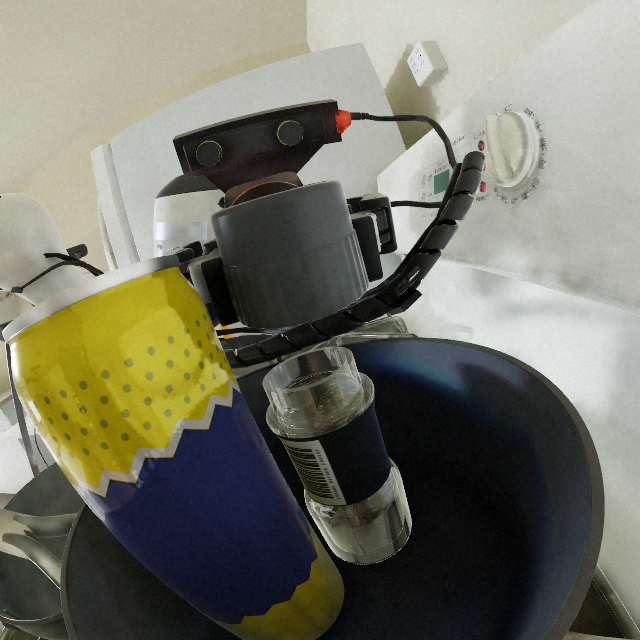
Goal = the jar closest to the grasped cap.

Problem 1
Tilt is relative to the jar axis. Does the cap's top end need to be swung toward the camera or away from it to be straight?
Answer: The top end needs to be swung away from the camera.
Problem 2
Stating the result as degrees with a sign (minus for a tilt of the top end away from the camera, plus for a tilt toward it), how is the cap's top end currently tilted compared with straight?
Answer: +10°
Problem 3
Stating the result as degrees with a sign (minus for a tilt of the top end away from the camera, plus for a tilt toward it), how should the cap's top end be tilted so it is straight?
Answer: -10°
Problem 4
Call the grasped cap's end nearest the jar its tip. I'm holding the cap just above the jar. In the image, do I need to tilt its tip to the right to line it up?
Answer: Yes
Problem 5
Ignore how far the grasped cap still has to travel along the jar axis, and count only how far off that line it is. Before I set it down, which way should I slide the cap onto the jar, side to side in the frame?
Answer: Left
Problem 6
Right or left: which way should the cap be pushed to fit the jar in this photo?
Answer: It should be pushed to the left.
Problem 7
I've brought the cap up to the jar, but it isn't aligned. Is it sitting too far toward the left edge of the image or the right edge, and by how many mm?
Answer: The right edge, 6 mm
